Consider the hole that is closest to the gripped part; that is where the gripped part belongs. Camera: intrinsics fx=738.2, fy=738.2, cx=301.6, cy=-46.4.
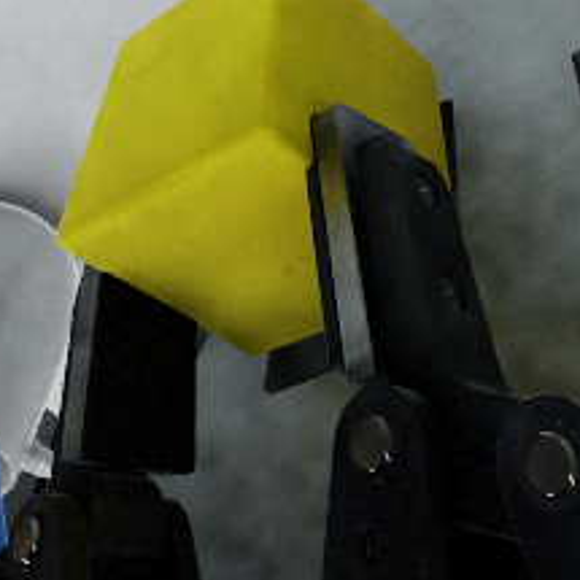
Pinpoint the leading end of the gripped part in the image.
(350, 206)
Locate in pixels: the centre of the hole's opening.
(362, 239)
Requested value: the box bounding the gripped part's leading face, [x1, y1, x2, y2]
[252, 67, 467, 362]
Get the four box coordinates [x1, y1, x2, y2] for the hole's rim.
[261, 95, 466, 400]
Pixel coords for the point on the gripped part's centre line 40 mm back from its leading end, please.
(214, 103)
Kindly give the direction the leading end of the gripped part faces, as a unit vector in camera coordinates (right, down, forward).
[0.66, 0.62, 0.43]
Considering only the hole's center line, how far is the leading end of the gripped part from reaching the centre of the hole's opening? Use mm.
7 mm
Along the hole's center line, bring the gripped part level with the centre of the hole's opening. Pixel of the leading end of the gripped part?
(373, 222)
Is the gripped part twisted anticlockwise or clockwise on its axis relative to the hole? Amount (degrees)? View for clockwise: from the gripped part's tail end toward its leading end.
anticlockwise, 1°
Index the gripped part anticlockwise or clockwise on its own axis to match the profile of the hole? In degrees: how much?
clockwise, 1°
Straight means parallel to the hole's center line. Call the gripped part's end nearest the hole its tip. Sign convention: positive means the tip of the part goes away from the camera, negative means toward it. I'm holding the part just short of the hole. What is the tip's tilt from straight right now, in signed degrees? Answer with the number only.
8
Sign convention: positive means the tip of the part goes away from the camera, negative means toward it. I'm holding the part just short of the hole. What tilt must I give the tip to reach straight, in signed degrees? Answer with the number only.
-8
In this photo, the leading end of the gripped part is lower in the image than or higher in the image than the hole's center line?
higher
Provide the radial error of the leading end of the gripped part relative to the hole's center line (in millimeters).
4 mm
